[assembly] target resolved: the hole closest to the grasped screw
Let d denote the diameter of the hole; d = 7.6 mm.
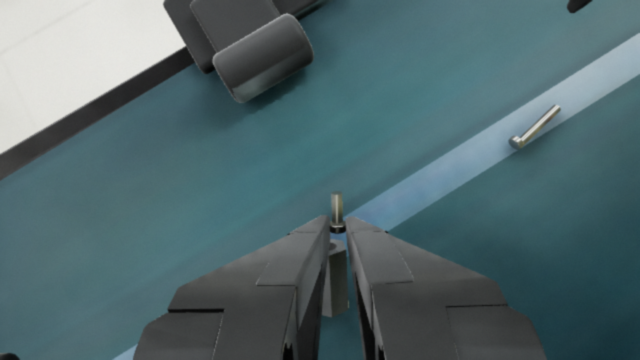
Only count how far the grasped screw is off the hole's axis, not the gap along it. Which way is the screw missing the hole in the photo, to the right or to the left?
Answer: It's missing it to the right.

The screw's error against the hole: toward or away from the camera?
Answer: Toward
